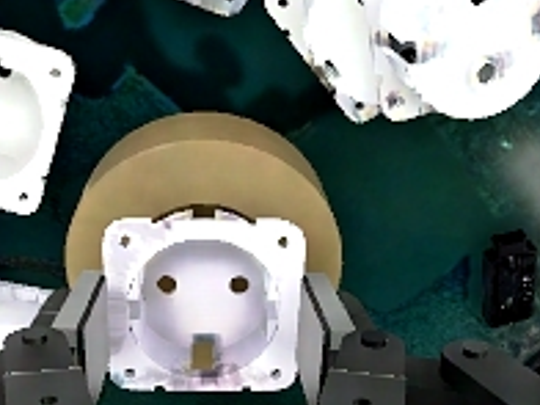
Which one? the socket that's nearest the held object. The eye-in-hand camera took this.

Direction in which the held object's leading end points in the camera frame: [-0.01, -0.21, 0.98]
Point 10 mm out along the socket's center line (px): (203, 292)
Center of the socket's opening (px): (203, 272)
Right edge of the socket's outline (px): (280, 273)
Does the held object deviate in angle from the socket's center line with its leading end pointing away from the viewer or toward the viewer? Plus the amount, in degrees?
Away, 12°
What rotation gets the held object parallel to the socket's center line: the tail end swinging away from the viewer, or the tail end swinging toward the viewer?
Away
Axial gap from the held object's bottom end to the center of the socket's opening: 5.8 mm
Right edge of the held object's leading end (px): (280, 283)
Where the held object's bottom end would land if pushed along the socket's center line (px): (203, 271)
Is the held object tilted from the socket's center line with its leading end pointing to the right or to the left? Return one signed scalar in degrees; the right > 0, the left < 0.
-1
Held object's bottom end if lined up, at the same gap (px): (203, 284)
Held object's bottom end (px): (203, 283)
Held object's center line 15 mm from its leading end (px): (203, 305)
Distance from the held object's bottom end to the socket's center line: 0.3 mm
